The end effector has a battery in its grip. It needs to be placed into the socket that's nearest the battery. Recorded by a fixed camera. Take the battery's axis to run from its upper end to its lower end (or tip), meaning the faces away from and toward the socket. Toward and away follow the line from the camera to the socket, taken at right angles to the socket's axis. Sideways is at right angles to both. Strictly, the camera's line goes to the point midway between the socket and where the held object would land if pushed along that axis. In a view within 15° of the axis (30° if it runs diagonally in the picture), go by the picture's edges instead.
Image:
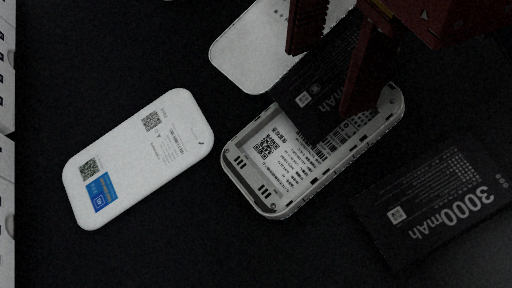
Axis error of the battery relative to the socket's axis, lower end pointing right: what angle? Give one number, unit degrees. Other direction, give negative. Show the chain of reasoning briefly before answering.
Lower end at (340, 78)
10 mm back along its center line: (334, 71)
If it were straight, that would be at (336, 69)
The difference has a component of 2.3 px left
At about 1.77 px/mm, that's 2.3 / 1.77 = 1.3 mm
Its upper end leans asin(1.3 / 10) = 7° that way, so its lower end points right
So: 7
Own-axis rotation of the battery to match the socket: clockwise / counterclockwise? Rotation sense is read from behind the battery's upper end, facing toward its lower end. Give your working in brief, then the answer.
Across its lower end, its midline runs from (292, 121) to (390, 35)
Matched to the socket, that would run from (294, 124) to (387, 32)
So it's rolled about 5° clockwise
So: counterclockwise
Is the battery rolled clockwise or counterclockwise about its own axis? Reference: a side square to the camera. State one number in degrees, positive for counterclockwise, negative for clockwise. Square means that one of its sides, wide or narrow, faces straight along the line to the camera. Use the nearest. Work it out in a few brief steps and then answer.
Across its lower end, its midline runs from (292, 121) to (390, 35)
Square to the camera, that would run from (290, 119) to (392, 36)
So it's rolled about 3° counterclockwise
So: 3
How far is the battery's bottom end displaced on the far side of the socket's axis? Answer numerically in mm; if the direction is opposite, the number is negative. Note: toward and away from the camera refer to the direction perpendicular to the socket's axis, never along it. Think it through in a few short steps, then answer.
Lower end at (340, 78), socket at (306, 127)
Gap along the axis ≈ 5.5 mm
Pushed straight in, it lands at (342, 83)
Its miss has a component of 20.8 px farther from the camera
Scale that way ≈ 1.42 px/mm
Offset = 20.8 / 1.42 = 14.6 mm
So: 14.6
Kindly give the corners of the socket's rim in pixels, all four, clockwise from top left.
(233, 144), (330, 61), (384, 109), (280, 199)
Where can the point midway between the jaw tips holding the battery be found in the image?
(328, 77)
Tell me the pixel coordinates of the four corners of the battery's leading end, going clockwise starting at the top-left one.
(271, 95), (366, 11), (416, 60), (313, 148)
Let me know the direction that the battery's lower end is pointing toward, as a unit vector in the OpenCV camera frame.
[0.46, 0.36, 0.81]
